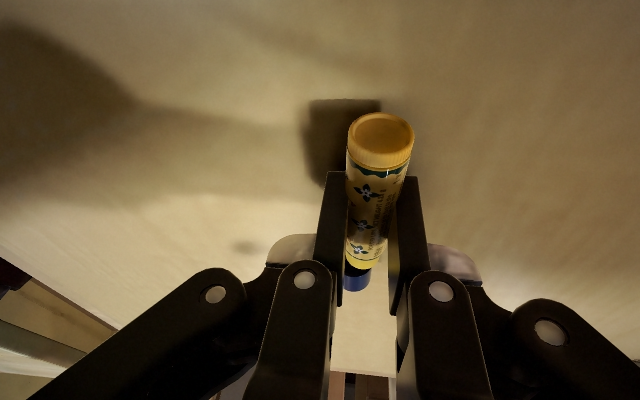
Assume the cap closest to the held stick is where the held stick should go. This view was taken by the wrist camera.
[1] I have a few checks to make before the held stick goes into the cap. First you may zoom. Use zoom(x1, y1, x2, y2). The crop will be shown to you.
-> zoom(290, 170, 430, 310)
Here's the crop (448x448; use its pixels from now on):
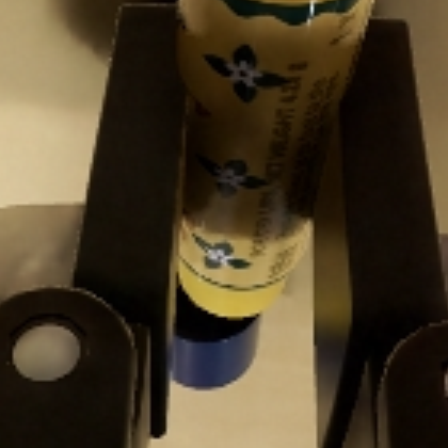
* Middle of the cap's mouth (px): (203, 287)
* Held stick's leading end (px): (231, 273)
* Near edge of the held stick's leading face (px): (229, 322)
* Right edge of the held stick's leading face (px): (284, 277)
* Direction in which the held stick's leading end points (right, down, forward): [0.04, 0.59, 0.80]
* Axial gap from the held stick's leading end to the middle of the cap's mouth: 4.3 mm
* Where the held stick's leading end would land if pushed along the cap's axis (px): (230, 290)
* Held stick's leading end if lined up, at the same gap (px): (203, 270)
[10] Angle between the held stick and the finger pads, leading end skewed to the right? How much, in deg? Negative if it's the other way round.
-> -1
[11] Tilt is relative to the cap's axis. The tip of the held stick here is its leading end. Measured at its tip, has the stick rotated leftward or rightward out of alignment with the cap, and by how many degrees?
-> Leftward, 2°
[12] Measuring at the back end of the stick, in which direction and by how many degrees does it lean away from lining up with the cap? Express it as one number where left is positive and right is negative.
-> -2°
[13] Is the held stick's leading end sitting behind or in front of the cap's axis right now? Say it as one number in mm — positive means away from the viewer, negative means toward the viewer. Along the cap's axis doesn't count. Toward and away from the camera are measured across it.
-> -0.2
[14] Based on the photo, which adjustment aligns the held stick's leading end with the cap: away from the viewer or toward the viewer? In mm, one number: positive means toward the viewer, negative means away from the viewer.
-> -0.2
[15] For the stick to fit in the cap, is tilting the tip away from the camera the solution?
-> No
